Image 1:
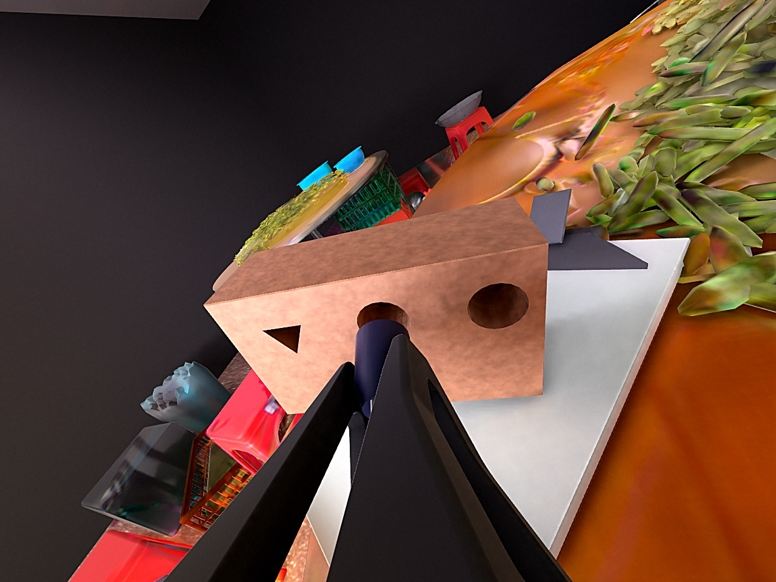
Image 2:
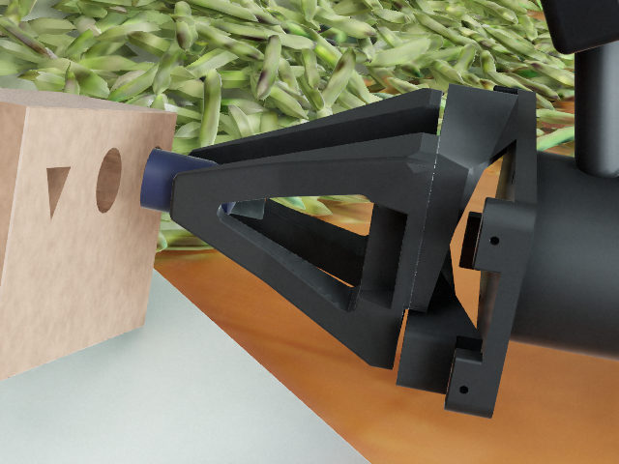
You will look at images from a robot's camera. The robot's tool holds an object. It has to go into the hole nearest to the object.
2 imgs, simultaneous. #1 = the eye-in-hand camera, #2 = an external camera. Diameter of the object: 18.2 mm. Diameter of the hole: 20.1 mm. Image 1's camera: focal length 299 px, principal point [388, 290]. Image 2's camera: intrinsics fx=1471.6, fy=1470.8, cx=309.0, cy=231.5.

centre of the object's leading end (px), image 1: [382, 339]
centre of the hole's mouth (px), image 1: [383, 323]
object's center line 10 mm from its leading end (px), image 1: [383, 362]
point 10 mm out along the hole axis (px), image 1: [380, 342]
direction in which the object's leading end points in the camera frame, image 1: [-0.06, -0.59, 0.81]
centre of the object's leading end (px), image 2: [148, 178]
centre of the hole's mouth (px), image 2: [109, 180]
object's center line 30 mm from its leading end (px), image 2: [245, 198]
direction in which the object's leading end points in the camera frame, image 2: [-0.98, -0.21, 0.06]
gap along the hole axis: 11.6 mm
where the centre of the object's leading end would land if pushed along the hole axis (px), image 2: [112, 171]
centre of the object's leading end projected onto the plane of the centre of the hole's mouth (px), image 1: [385, 317]
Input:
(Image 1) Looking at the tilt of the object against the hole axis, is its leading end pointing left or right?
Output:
left
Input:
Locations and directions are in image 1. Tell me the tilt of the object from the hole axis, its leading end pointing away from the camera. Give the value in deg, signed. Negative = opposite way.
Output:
1
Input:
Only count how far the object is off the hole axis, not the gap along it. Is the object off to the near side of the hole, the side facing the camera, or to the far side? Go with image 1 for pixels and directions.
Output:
near
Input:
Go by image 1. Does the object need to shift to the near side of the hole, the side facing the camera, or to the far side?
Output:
far
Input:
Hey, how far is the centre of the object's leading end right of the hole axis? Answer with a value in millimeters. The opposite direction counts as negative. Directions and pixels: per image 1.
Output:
0.5
